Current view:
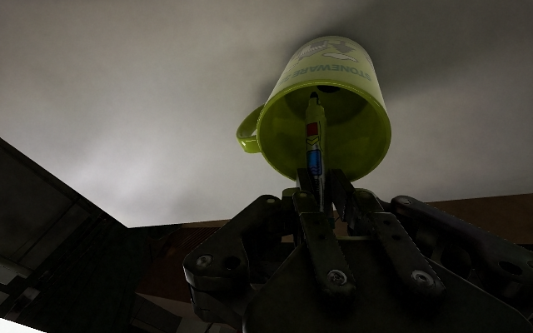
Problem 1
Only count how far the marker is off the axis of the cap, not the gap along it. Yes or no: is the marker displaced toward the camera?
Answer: No
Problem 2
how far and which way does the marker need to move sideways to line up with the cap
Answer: 9.9 mm right
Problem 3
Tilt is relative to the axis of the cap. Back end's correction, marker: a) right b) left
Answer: b
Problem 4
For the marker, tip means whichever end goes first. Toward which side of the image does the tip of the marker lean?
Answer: Left
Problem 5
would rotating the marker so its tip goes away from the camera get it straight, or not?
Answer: no
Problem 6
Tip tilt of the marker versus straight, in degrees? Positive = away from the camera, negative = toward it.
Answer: +2°
